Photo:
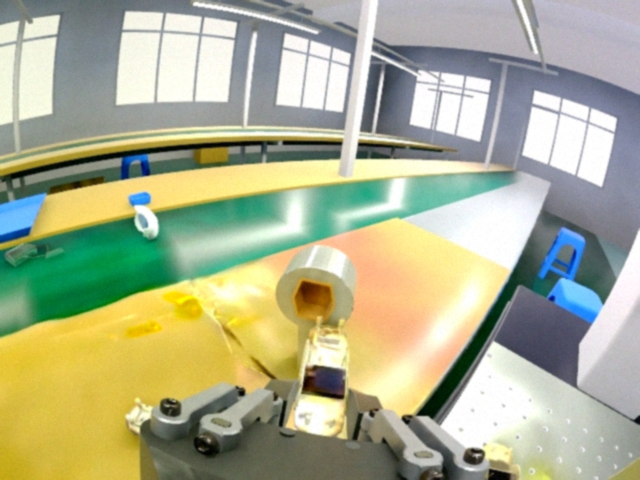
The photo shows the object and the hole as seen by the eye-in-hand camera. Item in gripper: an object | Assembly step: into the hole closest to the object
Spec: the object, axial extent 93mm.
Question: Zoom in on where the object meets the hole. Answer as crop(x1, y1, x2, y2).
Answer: crop(220, 240, 460, 480)
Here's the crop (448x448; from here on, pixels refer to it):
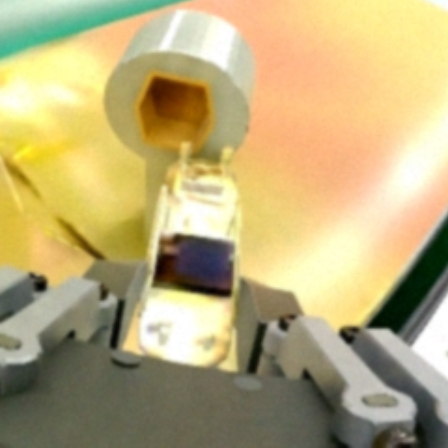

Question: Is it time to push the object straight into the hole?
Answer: Not yet. Swing the object's tail end 6° left, pivoting on its leading end. Move the object 16.7 mm left and 14.4 mm toward the camera. Then guide it straight in.
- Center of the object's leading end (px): (203, 160)
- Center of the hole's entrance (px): (174, 115)
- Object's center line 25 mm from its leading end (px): (199, 205)
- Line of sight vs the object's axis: 43°
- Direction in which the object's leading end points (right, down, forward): [0.09, -0.44, 0.89]
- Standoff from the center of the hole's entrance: 5.6 mm
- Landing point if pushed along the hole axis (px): (205, 152)
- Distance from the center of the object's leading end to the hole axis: 22.1 mm
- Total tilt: 6°
